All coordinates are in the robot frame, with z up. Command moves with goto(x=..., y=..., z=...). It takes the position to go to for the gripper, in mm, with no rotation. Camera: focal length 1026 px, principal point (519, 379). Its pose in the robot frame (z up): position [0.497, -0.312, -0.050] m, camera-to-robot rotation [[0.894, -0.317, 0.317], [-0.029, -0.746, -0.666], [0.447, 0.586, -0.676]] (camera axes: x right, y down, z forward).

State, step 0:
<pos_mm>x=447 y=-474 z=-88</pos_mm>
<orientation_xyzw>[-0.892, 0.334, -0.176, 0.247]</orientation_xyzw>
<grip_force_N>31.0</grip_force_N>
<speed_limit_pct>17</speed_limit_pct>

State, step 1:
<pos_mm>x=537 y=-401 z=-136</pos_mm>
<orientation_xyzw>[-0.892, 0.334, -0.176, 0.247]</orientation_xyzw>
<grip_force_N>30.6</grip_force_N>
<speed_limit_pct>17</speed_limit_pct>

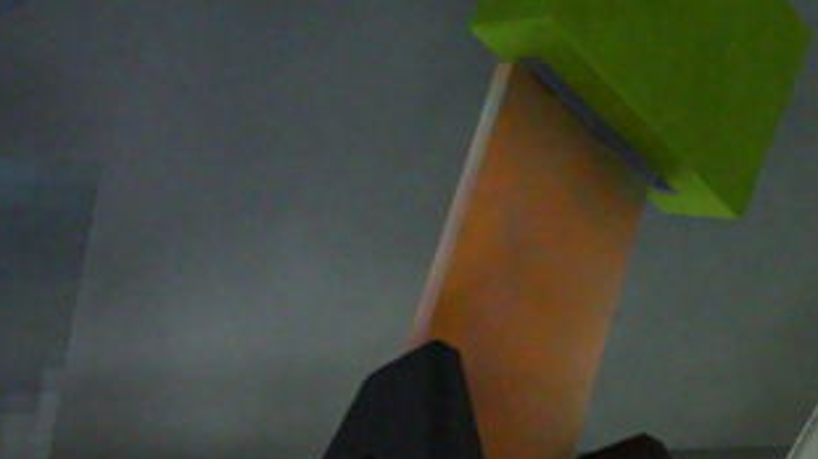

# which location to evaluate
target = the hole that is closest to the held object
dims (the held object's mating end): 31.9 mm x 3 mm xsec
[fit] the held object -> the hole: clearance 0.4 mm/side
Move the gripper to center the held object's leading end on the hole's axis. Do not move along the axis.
goto(x=539, y=-402, z=-134)

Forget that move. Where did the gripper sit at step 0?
x=447 y=-474 z=-88

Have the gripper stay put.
goto(x=537, y=-401, z=-136)
